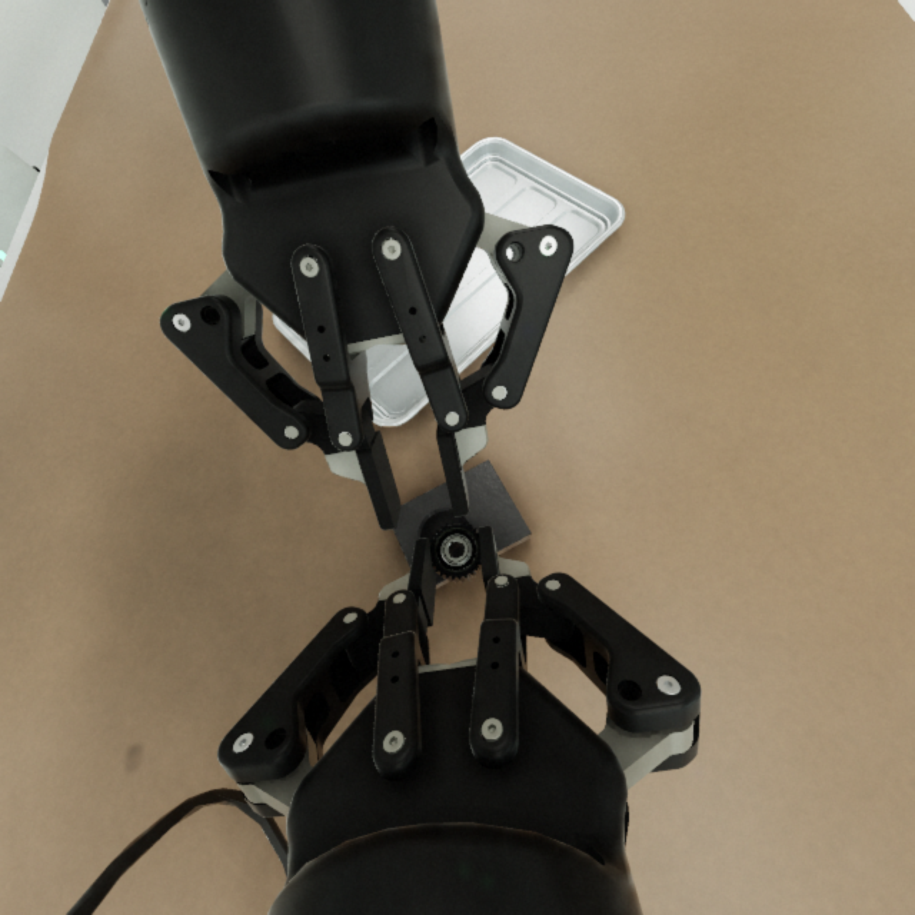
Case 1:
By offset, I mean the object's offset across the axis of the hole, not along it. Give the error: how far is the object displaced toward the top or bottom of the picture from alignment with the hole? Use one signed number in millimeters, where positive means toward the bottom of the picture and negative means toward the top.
+12.3 mm
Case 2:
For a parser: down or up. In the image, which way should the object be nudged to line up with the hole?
up
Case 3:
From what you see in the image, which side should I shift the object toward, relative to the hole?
The left
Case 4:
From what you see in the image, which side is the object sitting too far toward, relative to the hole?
The right
